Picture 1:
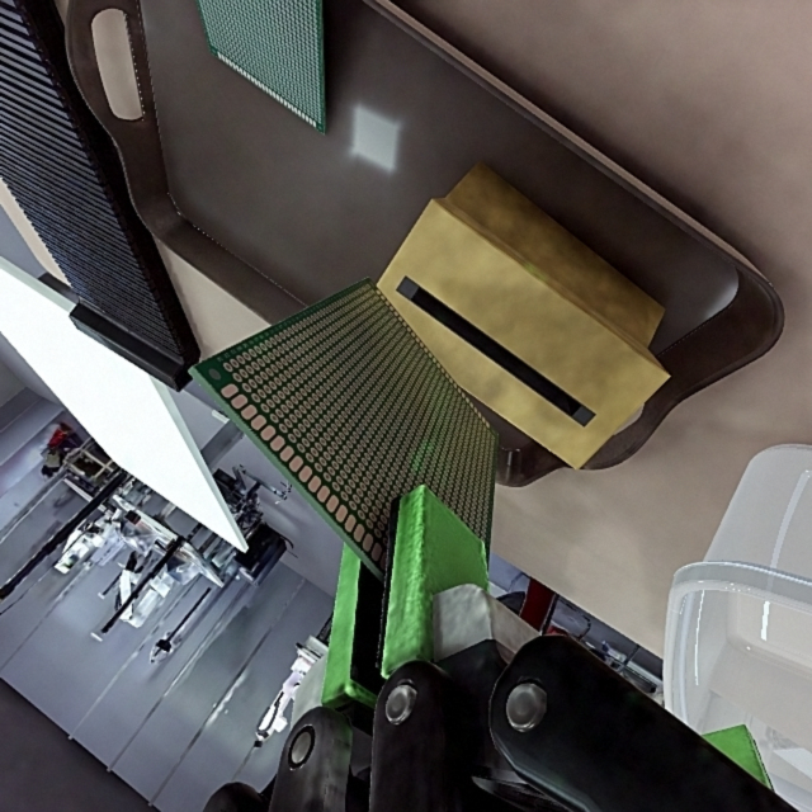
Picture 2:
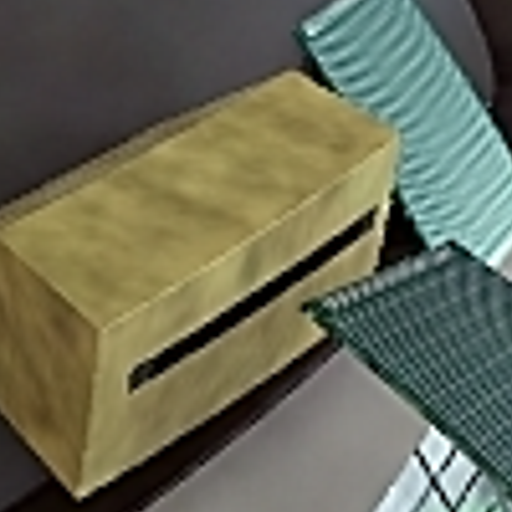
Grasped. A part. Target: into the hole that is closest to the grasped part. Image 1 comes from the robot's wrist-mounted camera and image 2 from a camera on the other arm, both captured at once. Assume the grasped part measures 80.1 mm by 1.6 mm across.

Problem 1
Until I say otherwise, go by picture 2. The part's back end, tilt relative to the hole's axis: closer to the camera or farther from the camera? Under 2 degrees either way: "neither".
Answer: neither

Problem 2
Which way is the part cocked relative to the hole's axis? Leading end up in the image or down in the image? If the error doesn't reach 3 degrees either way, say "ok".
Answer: ok

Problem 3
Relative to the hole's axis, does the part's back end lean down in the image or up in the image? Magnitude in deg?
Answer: down, 0.1 degrees

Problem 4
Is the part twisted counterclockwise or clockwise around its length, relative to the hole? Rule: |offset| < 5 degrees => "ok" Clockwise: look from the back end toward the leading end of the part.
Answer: clockwise

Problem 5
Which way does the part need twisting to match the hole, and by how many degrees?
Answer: Counterclockwise, 15.2°

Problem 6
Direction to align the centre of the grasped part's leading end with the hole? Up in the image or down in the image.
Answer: down

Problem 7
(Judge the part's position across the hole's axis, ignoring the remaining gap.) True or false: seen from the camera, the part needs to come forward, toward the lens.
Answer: True

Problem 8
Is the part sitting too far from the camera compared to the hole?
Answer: Yes
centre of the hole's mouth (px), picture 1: [496, 352]
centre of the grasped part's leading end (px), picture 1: [434, 359]
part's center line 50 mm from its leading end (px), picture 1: [411, 403]
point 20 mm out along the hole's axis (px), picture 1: [494, 366]
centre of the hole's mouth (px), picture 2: [266, 294]
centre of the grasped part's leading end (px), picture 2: [384, 271]
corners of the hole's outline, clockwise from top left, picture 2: [152, 358], [363, 216], [359, 237], [149, 378]
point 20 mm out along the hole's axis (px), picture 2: [319, 338]
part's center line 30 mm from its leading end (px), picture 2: [471, 339]
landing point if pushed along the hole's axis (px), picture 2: [322, 224]
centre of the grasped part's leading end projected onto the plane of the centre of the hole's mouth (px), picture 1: [441, 344]
